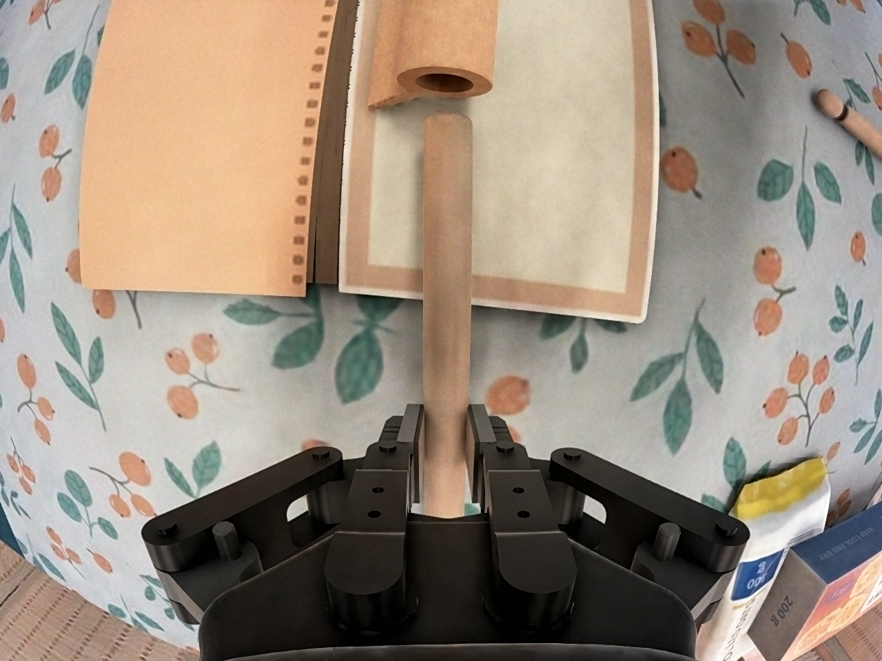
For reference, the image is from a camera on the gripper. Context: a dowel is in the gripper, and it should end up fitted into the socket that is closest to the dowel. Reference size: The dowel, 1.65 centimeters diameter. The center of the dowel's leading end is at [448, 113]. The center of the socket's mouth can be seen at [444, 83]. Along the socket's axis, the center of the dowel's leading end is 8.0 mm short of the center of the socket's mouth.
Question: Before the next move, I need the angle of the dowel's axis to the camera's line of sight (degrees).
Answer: 73

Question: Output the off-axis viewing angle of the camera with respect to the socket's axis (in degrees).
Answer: 70

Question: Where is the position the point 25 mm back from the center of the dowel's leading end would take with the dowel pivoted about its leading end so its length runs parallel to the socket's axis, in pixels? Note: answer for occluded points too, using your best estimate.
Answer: [442, 183]

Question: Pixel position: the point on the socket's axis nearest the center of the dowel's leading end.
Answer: [442, 105]

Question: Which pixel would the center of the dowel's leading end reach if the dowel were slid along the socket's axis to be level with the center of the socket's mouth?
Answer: [450, 92]

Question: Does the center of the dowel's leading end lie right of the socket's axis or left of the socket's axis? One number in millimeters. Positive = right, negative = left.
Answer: 2.3

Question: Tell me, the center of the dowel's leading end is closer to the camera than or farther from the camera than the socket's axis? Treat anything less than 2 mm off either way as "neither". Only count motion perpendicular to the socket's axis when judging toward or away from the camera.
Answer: Farther

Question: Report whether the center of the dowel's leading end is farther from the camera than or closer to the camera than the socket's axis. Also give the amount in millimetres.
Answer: 8.6 mm farther

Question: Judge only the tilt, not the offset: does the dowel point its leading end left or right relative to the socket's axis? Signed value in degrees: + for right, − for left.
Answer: -4

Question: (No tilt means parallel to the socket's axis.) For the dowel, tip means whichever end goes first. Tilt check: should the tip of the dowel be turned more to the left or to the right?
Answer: right

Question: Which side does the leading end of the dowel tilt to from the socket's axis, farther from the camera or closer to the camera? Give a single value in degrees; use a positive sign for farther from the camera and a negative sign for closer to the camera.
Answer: 1

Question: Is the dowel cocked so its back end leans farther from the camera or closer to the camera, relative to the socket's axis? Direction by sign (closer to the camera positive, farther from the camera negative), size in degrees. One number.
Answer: 1

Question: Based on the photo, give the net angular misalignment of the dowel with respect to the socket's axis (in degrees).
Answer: 5
